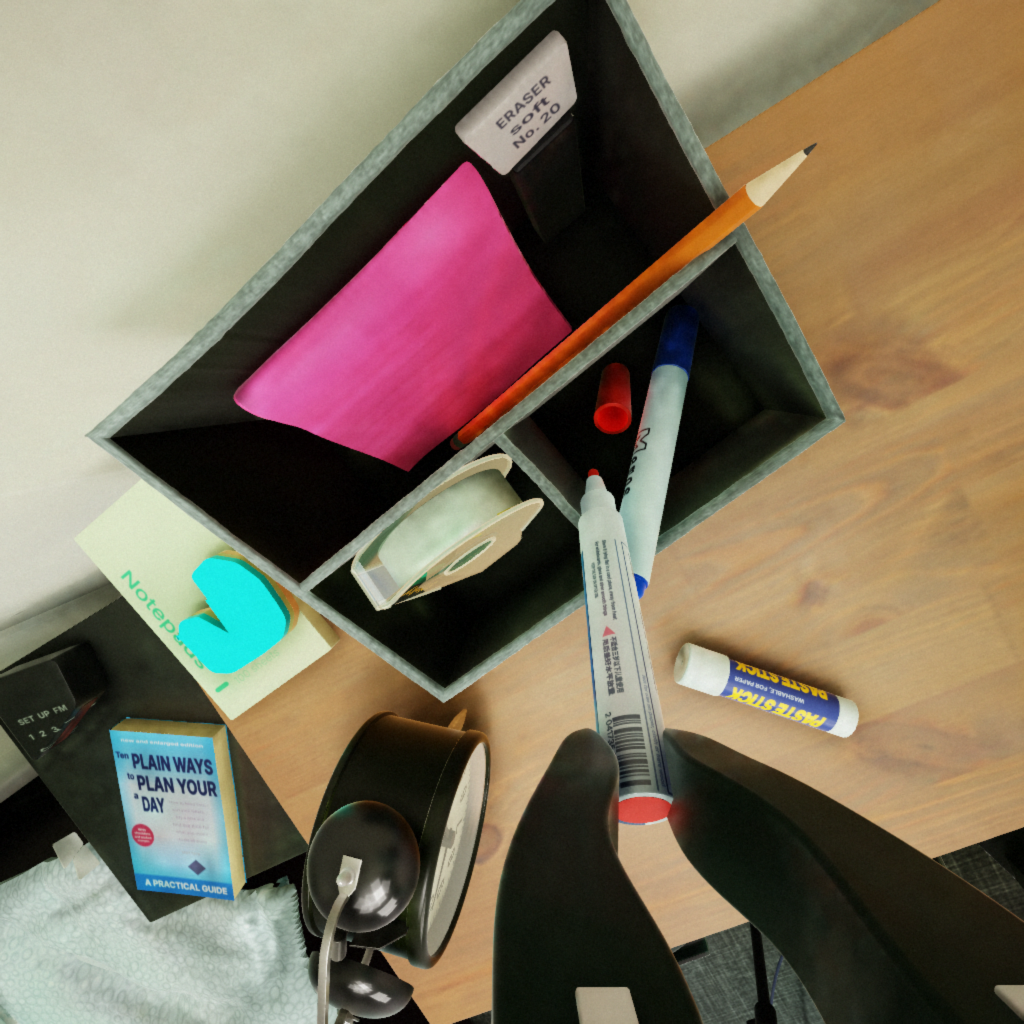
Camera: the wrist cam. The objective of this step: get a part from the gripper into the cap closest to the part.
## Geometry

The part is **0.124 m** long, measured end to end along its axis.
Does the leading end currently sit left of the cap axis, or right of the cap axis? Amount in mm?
Left, 5.9 mm
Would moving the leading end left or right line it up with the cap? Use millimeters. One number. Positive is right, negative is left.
+5.9
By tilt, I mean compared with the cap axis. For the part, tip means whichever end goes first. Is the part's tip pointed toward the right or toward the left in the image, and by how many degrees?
Toward the left, 8.3°
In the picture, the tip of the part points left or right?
left
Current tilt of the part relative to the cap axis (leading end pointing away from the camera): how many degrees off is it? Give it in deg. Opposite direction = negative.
+2.0
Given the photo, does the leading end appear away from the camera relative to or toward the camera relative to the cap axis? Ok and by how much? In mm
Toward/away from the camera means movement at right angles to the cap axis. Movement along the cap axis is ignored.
Away, 4.4 mm
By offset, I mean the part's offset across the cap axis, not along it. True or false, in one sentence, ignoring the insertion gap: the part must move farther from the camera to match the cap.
False, it must not move farther from the camera.
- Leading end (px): [593, 471]
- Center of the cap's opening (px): [612, 419]
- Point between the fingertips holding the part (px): [629, 757]
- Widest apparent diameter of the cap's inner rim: 31 px
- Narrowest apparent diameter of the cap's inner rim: 25 px
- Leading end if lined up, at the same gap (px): [609, 463]
